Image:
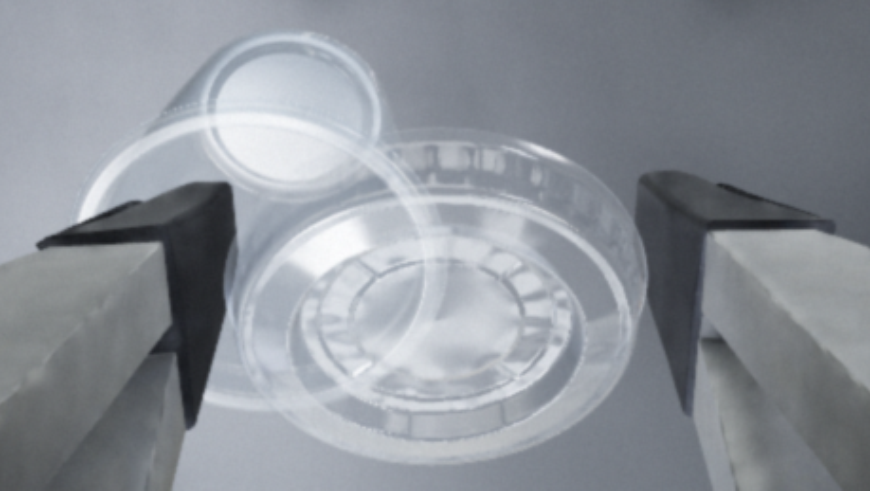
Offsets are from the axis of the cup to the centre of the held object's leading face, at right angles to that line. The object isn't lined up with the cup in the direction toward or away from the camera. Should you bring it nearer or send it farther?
Farther

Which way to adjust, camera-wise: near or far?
Far.

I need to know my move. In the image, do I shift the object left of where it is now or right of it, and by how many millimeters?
Left of it, 20.3 mm

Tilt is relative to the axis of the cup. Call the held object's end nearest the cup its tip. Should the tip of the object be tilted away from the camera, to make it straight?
Yes

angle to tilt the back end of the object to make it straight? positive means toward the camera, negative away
+8°

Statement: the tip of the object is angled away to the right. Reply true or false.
false

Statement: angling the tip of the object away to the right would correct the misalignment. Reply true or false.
true
